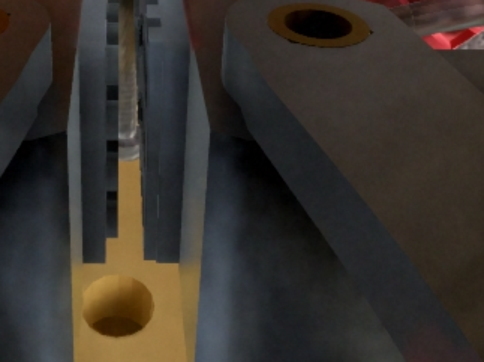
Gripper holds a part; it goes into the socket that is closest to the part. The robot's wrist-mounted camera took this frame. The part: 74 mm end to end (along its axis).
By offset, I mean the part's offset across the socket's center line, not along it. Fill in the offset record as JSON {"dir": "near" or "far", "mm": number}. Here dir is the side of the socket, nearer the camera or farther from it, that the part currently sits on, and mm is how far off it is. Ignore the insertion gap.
{"dir": "far", "mm": 8}
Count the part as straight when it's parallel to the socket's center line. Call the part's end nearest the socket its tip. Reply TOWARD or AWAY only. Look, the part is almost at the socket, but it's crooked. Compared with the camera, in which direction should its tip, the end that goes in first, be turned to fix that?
AWAY
